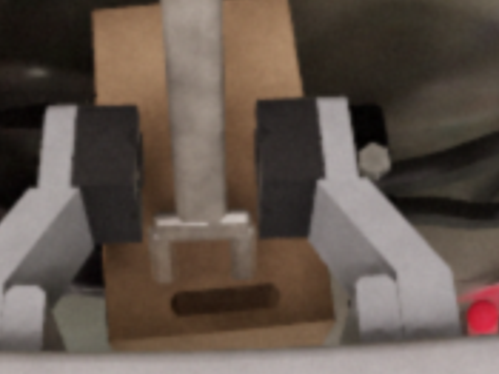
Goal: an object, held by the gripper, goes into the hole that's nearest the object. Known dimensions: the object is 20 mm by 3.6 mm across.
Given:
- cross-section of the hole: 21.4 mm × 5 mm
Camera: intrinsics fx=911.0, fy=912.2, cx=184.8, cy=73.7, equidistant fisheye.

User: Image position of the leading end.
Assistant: [204, 278]
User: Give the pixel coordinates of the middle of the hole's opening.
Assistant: [225, 299]
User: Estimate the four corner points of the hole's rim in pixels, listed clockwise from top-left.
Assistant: [169, 292], [278, 282], [281, 306], [171, 317]
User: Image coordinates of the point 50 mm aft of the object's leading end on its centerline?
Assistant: [195, 82]
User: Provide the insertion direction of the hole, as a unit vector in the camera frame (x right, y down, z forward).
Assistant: [0.04, 0.46, 0.89]
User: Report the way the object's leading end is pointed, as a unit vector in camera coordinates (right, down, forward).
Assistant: [0.04, 0.77, 0.64]
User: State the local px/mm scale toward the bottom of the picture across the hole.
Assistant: 5.0
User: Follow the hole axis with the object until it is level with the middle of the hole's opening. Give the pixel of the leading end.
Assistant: [204, 280]
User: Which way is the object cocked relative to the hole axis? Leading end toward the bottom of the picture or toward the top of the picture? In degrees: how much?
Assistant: Down, 22°
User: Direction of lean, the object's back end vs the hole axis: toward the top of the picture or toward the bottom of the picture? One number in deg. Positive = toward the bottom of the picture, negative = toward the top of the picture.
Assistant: -22
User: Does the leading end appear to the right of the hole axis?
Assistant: No
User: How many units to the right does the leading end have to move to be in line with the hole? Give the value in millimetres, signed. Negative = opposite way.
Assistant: 4.1
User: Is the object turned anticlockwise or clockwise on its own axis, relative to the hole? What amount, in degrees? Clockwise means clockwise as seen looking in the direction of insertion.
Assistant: Clockwise, 3°
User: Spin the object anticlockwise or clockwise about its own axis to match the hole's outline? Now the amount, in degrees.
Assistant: Anticlockwise, 3°
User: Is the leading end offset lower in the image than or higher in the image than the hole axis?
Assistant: Higher
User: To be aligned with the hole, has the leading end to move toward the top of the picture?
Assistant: No
